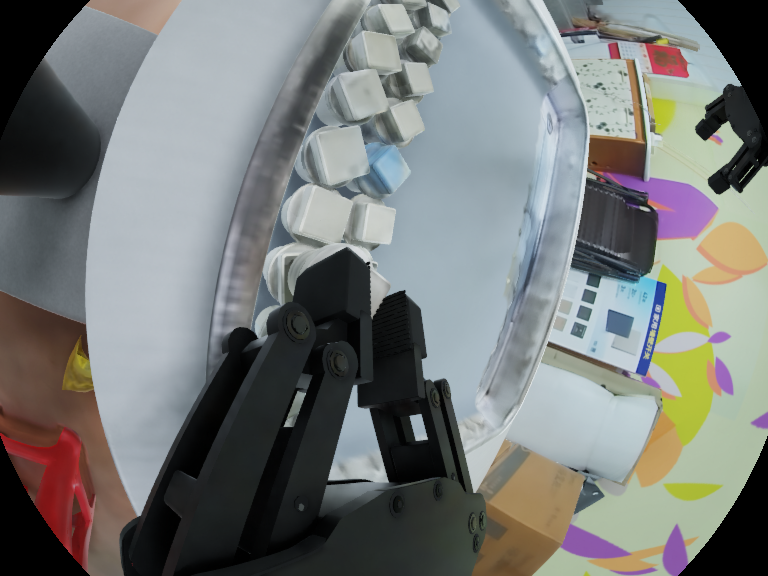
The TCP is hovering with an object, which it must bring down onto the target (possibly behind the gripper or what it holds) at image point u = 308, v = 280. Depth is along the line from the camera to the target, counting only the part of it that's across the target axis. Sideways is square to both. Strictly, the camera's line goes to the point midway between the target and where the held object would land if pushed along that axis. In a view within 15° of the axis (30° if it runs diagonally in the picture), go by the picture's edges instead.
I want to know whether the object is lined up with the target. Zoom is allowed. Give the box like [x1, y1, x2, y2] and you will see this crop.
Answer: [240, 190, 390, 340]
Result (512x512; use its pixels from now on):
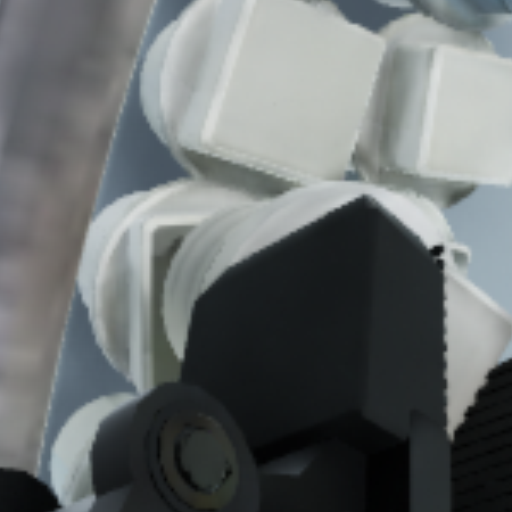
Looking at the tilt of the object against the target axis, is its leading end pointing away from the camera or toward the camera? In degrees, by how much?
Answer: 0 deg
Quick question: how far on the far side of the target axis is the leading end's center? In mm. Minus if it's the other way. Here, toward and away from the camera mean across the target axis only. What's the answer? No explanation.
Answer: -2.5
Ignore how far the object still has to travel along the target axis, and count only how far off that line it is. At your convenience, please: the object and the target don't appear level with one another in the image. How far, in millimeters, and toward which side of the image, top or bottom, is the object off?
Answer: Toward the top, 2.0 mm
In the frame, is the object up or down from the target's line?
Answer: It's up from the line in the frame.
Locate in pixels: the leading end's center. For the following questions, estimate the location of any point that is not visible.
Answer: [246, 294]
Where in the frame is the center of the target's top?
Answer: [234, 310]
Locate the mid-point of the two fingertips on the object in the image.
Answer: [423, 301]
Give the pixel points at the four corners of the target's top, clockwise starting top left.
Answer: [144, 218], [321, 209], [314, 389], [146, 417]
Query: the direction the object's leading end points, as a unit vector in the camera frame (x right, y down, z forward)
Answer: [-0.66, -0.24, 0.71]
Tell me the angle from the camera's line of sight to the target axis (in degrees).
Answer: 30 deg
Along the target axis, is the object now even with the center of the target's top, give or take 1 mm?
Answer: no
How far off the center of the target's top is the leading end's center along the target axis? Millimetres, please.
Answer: 5.0 mm
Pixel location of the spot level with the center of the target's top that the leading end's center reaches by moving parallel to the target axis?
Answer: [225, 284]
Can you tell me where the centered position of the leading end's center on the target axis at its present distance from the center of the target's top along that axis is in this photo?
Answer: [255, 320]
